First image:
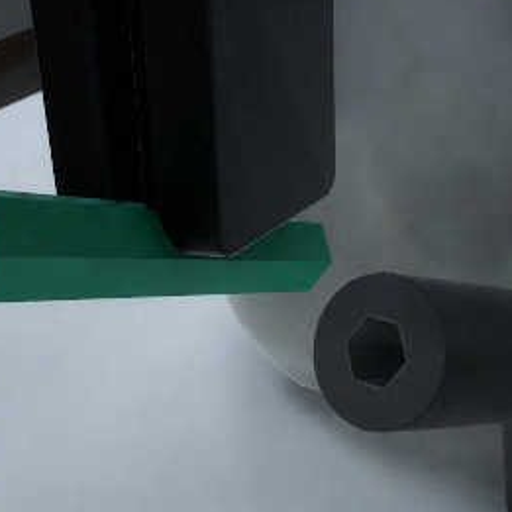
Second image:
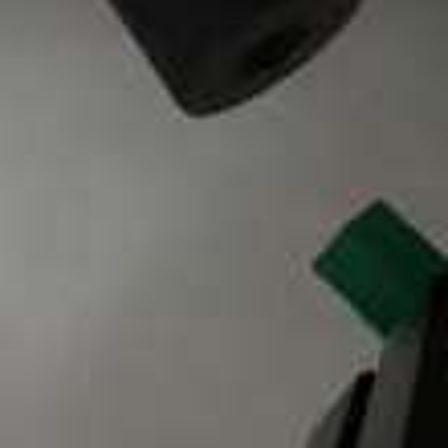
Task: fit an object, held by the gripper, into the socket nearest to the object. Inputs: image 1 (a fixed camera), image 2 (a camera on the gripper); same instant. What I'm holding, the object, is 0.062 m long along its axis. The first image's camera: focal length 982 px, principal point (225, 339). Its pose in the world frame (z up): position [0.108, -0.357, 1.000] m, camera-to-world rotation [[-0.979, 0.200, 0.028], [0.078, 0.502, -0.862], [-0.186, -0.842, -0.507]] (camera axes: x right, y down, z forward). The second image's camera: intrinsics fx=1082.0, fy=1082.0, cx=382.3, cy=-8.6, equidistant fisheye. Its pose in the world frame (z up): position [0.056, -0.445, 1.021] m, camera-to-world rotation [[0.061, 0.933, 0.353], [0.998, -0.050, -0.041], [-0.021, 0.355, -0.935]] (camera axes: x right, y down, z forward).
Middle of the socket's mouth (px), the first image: (375, 352)
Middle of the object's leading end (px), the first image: (300, 253)
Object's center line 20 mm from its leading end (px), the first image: (192, 250)
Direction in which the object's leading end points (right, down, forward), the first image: [0.55, -0.06, 0.83]
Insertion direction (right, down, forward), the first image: [0.69, 0.02, 0.73]
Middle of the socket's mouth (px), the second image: (275, 49)
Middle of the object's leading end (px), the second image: (345, 236)
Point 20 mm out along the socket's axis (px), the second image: (410, 234)
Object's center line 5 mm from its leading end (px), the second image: (393, 281)
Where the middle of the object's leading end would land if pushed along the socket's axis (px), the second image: (212, 49)
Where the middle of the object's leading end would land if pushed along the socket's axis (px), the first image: (395, 266)
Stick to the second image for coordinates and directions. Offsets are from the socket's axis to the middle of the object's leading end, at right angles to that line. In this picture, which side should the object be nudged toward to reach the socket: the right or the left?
It should be nudged toward the right.
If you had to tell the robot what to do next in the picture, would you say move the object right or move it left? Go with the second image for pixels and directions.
I'd say move it right.
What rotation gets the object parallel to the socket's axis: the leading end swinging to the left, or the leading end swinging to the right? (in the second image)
Right
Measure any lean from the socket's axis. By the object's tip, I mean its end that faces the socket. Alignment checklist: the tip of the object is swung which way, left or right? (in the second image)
left
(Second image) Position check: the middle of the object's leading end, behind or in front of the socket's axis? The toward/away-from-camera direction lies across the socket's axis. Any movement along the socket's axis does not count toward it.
In front
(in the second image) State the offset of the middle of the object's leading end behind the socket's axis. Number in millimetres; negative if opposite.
-10
